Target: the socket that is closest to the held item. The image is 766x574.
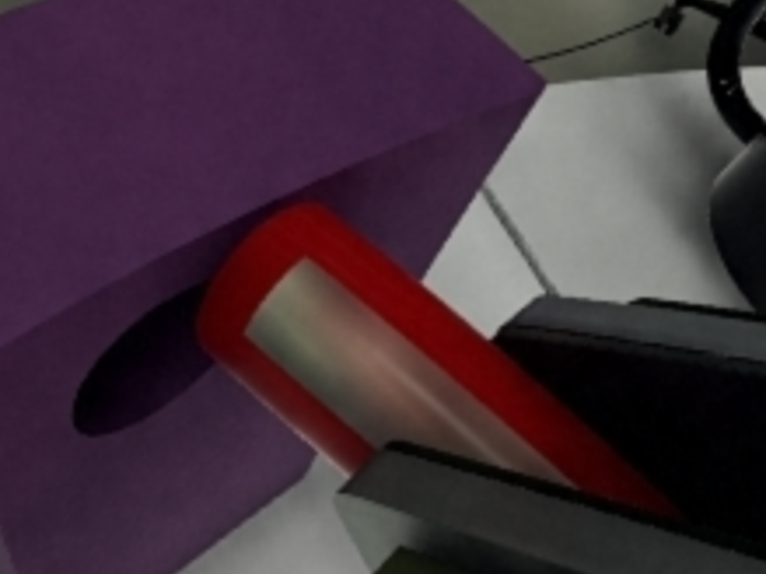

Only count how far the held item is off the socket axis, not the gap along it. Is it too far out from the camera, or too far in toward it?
Too far in toward the camera, 3 mm.
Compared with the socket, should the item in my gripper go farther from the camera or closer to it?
It should go farther from the camera.
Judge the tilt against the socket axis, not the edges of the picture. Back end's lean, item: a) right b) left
a
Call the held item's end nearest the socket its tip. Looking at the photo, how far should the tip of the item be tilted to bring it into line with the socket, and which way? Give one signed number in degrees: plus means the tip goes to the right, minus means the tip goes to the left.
8°
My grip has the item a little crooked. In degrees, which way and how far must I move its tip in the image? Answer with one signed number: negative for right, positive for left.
-8°
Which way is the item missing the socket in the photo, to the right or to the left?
It's missing it to the right.
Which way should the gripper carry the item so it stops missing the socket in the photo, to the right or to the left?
It should carry it to the left.
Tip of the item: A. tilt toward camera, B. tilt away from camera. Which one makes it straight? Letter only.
A
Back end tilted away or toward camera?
toward
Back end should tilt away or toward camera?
away
